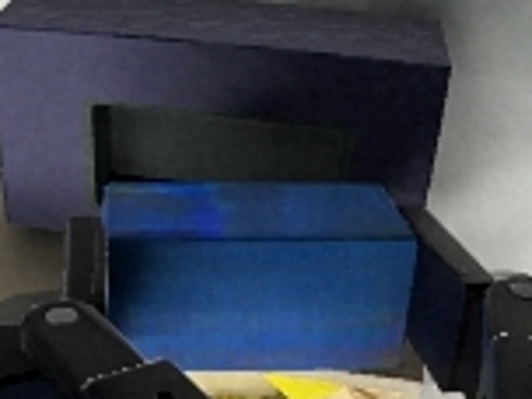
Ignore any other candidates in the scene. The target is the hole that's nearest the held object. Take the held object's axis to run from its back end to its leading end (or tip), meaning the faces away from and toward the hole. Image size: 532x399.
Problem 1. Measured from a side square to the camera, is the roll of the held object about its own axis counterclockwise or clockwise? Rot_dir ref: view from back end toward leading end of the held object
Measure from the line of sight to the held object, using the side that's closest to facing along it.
Clockwise

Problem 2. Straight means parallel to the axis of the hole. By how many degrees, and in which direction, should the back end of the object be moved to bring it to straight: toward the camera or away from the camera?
14°, away from the camera

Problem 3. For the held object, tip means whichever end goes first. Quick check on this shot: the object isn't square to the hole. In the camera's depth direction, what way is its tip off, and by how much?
Away from the camera, 14°

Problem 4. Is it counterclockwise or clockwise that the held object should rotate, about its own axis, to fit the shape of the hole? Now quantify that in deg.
1 degree clockwise

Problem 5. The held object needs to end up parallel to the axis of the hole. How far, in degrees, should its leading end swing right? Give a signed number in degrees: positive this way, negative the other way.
11

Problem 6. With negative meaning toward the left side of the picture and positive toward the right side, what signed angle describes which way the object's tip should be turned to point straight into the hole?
+11°
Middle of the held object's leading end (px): (243, 245)
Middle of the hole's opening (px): (213, 170)
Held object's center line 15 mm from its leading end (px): (252, 277)
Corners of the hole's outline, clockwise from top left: (91, 103), (345, 130), (330, 235), (95, 206)
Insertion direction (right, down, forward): [0.28, -0.51, 0.81]
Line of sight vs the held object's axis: 26 degrees
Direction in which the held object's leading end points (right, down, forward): [0.06, -0.34, 0.94]
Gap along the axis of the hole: 26.5 mm
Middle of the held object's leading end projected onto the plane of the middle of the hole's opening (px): (257, 180)
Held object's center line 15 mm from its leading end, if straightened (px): (233, 289)
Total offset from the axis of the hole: 10.8 mm
